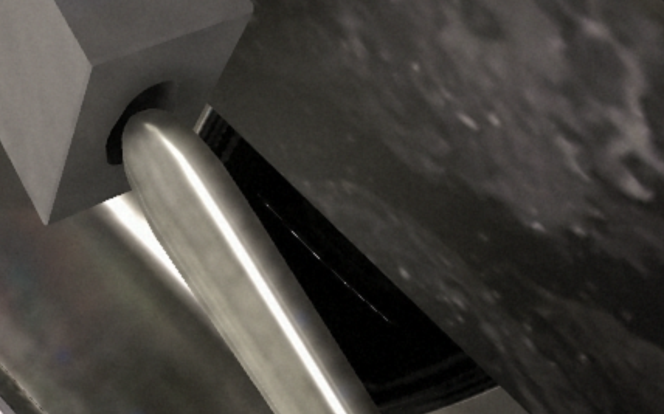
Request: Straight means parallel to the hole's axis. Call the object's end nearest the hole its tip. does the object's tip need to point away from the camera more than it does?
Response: yes
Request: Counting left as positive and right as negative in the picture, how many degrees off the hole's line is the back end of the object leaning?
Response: -3°
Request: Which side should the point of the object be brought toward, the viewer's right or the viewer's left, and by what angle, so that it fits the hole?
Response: The viewer's right, 3°
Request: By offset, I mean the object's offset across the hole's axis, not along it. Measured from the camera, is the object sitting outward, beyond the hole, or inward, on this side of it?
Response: Inward
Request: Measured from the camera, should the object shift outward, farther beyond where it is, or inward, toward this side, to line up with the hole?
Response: Outward
